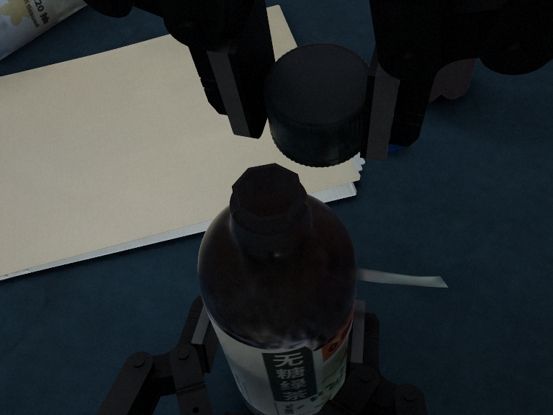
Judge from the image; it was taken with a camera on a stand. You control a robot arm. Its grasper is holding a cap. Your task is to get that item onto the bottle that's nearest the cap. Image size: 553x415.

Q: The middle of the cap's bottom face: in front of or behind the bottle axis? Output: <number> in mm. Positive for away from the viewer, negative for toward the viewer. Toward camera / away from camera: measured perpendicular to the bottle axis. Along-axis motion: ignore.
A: 2.1
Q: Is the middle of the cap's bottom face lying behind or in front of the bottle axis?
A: Behind
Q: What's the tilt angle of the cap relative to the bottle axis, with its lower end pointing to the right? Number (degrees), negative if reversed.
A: 3
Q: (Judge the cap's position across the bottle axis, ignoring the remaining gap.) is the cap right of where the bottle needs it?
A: yes
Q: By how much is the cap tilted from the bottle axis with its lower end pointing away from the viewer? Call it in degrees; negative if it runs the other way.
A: 9
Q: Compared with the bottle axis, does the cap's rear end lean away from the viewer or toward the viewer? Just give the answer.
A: Toward
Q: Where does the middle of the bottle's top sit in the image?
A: (267, 190)
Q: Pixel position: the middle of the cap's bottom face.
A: (320, 123)
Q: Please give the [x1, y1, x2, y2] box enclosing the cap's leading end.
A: [270, 83, 372, 168]
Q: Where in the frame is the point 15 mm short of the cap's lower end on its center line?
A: (318, 91)
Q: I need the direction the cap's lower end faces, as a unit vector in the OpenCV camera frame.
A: [0.11, 0.44, 0.89]
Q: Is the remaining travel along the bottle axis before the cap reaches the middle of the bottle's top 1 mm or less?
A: No
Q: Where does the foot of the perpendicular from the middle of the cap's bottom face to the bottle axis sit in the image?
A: (260, 133)
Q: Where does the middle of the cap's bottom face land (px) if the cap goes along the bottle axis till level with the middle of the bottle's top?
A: (320, 182)
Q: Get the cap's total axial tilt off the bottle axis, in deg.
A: 9°
